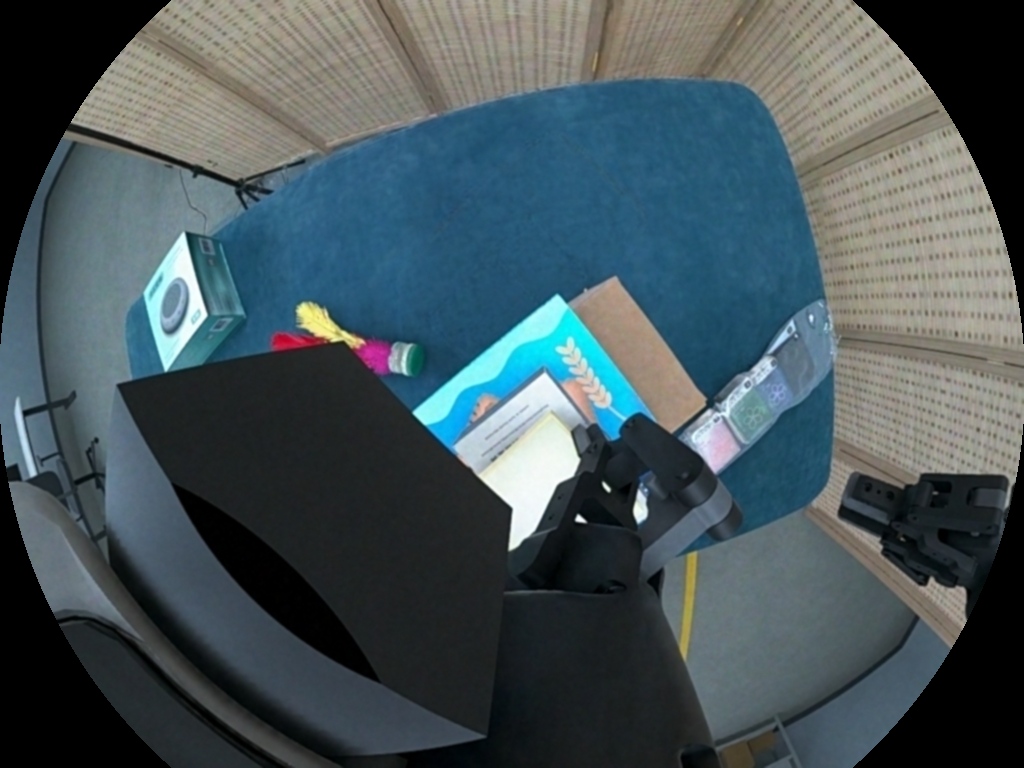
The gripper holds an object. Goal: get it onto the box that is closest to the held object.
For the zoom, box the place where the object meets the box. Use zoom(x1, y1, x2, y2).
zoom(350, 360, 710, 720)
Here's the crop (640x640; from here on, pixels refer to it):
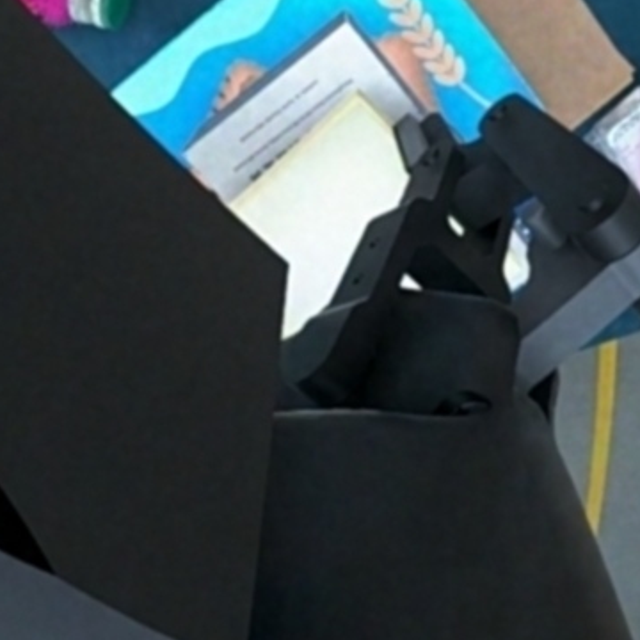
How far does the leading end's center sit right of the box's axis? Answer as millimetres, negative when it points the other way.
-5.8
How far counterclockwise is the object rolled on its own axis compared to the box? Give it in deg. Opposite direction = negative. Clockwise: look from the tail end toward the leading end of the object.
5
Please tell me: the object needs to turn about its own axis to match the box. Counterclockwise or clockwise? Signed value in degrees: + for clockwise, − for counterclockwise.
5
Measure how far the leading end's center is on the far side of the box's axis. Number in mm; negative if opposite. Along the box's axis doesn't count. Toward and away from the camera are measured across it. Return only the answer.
6.4
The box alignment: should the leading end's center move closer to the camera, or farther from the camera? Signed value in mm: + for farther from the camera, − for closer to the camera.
-6.4
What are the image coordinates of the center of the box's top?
[372, 218]
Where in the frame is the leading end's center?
[356, 241]
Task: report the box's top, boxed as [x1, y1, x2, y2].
[178, 18, 545, 372]
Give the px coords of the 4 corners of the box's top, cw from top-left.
[178, 154], [347, 18], [545, 268], [388, 372]
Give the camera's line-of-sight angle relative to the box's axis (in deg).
26 deg
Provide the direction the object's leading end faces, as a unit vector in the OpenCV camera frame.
[0.05, -0.18, 0.98]
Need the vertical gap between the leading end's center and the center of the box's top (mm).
2.1 mm
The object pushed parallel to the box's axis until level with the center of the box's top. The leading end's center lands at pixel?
[355, 238]
